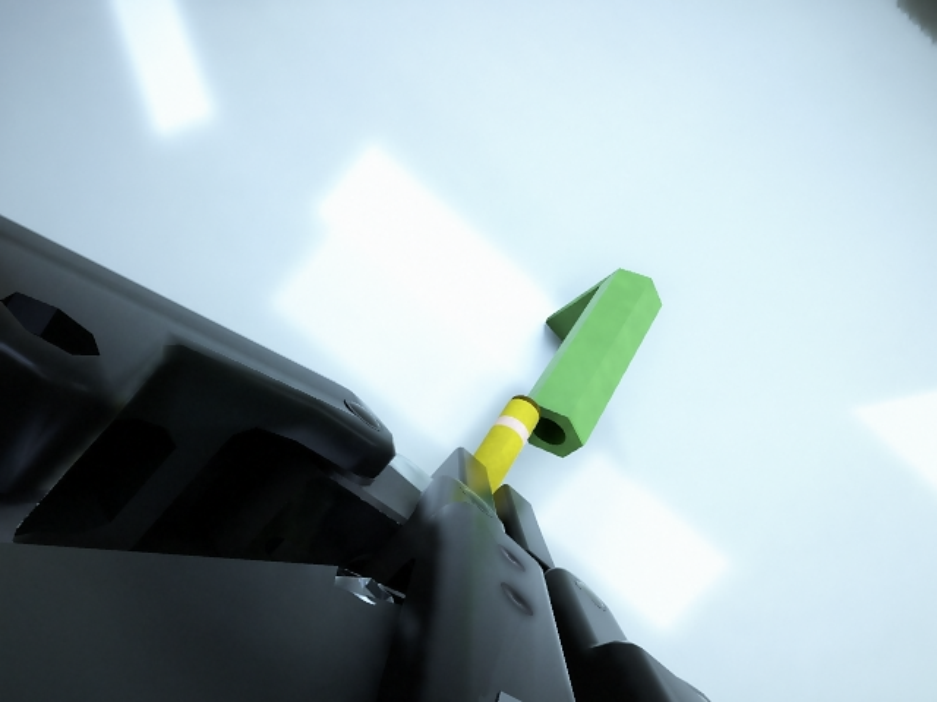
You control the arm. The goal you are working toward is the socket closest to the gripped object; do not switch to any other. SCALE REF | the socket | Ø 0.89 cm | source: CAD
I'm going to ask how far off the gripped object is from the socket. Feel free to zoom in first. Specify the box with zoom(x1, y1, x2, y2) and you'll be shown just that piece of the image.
zoom(400, 310, 590, 500)
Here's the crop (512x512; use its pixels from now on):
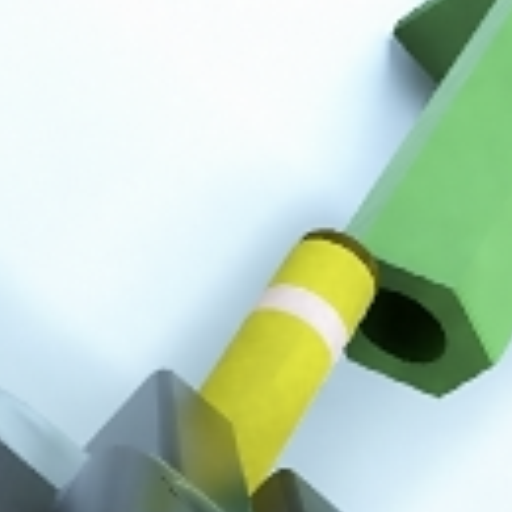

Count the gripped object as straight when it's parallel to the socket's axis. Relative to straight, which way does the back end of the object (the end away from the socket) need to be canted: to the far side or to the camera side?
Far side

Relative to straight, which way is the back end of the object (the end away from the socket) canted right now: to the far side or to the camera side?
Camera side

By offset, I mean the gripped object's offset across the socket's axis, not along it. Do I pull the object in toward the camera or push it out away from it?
Push it out away from the camera, 6.7 mm.
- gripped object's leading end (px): (340, 260)
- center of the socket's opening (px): (399, 326)
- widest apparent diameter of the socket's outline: 104 px
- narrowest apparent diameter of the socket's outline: 60 px
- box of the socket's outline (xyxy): [352, 288, 446, 363]
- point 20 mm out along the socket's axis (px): (293, 500)
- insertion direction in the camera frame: [0.49, -0.63, 0.61]
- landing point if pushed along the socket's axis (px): (352, 241)
